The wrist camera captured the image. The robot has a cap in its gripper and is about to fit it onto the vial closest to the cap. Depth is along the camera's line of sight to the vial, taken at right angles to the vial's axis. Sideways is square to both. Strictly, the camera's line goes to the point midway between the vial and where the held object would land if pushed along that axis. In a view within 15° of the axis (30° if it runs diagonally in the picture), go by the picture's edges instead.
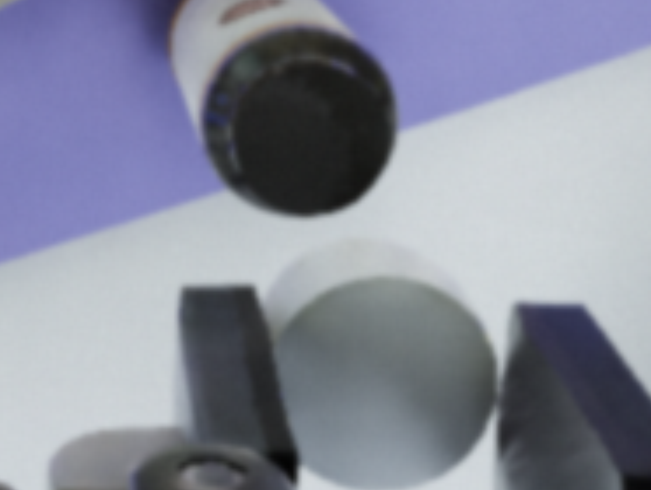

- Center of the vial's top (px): (311, 141)
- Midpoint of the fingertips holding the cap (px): (361, 385)
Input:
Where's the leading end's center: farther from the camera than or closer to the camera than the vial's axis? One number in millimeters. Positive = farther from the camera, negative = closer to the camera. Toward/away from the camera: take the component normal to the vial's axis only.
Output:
9.9
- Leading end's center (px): (359, 337)
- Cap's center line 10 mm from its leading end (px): (375, 373)
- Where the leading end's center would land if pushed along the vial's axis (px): (307, 235)
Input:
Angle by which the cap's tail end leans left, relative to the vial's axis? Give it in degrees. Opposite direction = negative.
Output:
1
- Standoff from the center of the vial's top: 35.0 mm
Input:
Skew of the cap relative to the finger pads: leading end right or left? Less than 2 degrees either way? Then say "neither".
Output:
neither
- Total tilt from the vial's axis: 1 degree
